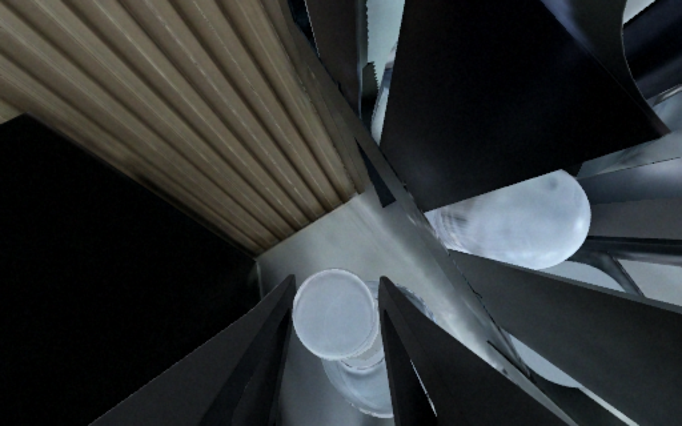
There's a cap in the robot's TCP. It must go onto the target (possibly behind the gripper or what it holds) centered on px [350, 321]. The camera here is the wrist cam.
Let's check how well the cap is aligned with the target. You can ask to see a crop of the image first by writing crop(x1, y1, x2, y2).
crop(270, 230, 430, 390)
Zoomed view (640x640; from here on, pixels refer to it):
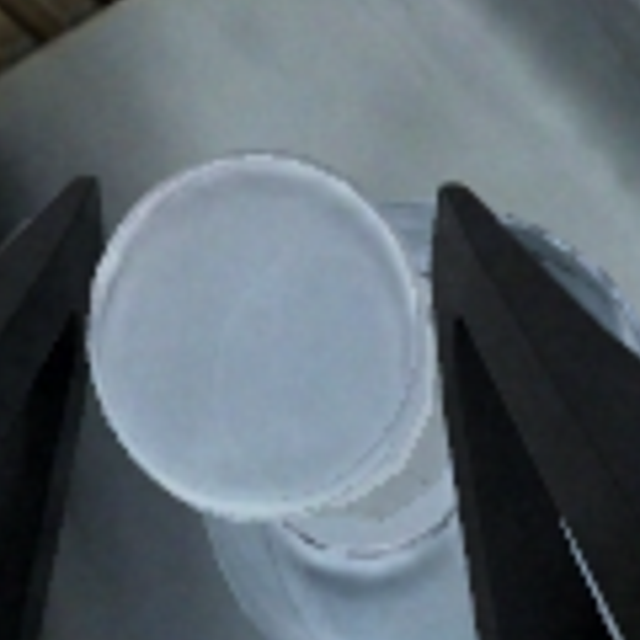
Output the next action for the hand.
Swing the cap's tail end 24.5 degrees left and 9.0 degrees toward the top of the picture, pivoting on its leading end. Then push it straight on.
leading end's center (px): (263, 333)
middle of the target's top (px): (318, 366)
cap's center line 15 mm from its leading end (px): (266, 318)
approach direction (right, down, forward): [0.38, 0.59, 0.72]
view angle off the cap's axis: 6.1 degrees
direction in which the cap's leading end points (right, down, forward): [-0.04, 0.50, 0.86]
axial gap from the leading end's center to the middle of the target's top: 20.0 mm
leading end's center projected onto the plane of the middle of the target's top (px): (316, 367)
